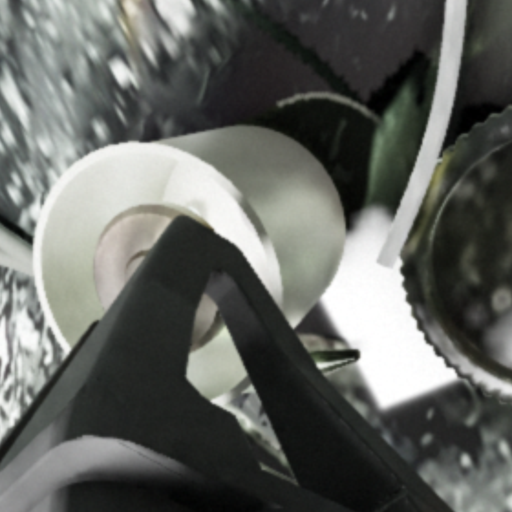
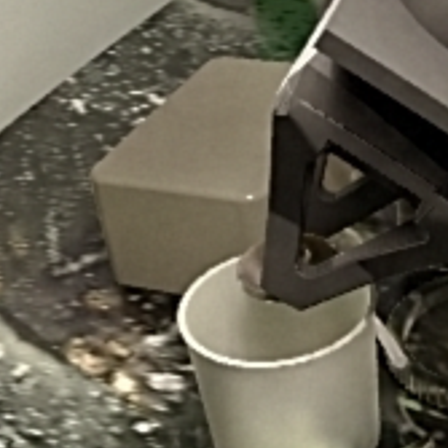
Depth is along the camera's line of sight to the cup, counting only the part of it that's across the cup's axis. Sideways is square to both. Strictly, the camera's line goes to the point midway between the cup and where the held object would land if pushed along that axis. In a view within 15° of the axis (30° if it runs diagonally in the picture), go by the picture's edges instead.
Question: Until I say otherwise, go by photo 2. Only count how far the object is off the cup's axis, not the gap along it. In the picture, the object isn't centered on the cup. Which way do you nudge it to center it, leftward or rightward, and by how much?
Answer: Leftward, 4.9 mm

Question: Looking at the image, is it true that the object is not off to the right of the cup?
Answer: No

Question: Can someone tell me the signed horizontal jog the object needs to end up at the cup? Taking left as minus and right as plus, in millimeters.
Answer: -4.9 mm

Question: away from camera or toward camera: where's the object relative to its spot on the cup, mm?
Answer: away from camera, 7.0 mm

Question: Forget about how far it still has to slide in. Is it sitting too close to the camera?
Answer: No
